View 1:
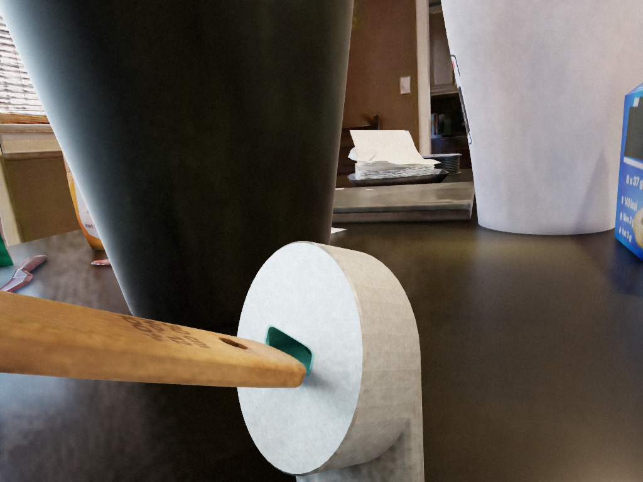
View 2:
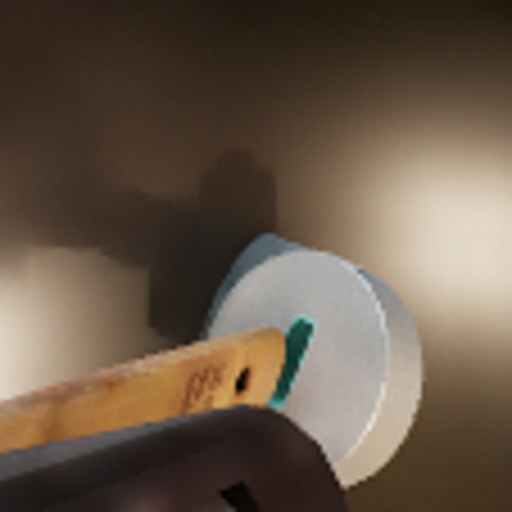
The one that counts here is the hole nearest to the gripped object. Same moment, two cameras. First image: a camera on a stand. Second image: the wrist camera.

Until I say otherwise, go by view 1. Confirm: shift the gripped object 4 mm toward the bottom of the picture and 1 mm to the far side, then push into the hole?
No. That move goes the wrong way. Swing the gripped object's tail end 6° toward the bottom of the picture and 19° to the far side, pivoting on its leading end. Shift the gripped object 4 mm toward the top of the picture and 1 mm to the far side. Then push it straight in.
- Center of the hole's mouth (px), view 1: (286,350)
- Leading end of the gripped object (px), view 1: (282,365)
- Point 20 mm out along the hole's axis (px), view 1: (219,350)
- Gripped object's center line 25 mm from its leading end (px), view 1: (213,354)
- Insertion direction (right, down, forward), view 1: [0.78, 0.16, 0.60]
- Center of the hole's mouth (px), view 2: (288,360)
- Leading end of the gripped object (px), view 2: (272,362)
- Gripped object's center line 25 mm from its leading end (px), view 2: (222,380)
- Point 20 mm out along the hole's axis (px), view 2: (244,347)
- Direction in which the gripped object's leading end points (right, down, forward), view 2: [0.48, 0.12, 0.87]
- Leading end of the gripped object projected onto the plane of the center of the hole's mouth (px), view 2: (276,363)
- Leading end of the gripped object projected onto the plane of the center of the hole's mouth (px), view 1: (288,364)
